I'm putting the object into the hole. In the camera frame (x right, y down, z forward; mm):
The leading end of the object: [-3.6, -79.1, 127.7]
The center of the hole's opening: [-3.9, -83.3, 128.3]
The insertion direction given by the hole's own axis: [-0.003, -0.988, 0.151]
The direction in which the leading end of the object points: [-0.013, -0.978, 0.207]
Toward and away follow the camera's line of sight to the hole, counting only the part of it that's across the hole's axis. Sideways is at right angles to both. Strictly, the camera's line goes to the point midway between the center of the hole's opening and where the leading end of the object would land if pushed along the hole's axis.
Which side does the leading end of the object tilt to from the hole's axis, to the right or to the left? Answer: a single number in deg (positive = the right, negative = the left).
-1

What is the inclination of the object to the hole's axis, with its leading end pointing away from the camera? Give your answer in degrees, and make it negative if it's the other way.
3

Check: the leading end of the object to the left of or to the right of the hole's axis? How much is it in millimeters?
Right, 0.3 mm
